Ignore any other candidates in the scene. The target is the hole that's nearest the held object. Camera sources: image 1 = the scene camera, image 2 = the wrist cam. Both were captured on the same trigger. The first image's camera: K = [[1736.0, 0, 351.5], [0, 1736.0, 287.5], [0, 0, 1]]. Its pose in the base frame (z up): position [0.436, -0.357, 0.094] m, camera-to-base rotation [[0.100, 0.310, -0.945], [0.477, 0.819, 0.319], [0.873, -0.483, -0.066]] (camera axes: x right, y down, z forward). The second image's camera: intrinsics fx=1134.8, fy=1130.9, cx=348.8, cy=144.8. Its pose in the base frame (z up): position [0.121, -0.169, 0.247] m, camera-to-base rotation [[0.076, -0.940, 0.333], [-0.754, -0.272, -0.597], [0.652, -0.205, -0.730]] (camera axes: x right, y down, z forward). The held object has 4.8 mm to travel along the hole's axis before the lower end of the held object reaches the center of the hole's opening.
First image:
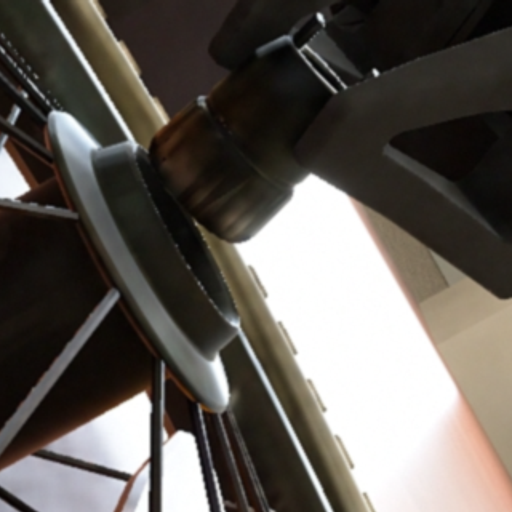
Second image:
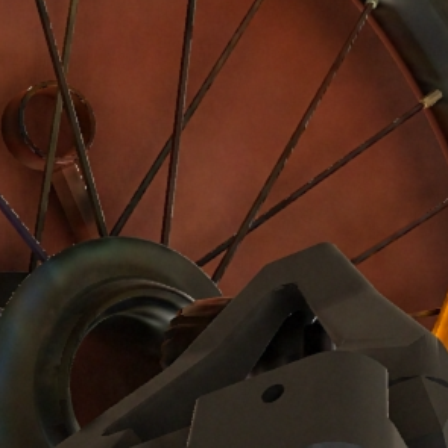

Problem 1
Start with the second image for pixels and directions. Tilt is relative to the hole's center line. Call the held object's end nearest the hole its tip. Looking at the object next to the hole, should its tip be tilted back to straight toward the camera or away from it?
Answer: Its tip should be tilted back away from the camera.
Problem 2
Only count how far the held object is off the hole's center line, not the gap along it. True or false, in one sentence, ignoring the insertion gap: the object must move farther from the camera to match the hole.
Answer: False, it must not move farther from the camera.
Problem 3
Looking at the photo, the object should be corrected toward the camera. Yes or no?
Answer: Yes
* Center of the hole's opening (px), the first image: [186, 235]
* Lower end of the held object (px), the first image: [192, 197]
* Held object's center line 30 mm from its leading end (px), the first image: [319, 76]
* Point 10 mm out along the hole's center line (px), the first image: [237, 207]
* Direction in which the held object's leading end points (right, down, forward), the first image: [-0.72, 0.66, 0.21]
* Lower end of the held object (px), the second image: [196, 362]
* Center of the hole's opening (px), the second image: [152, 381]
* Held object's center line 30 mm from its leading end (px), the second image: [323, 347]
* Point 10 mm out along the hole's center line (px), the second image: [180, 379]
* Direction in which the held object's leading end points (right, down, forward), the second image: [-0.83, 0.19, 0.52]
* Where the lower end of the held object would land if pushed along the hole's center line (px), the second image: [183, 364]
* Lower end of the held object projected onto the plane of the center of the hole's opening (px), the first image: [167, 211]
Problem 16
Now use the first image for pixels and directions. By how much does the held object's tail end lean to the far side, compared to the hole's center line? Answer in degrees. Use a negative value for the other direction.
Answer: -8
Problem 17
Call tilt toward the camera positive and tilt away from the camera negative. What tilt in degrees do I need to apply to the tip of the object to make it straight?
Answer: +8°
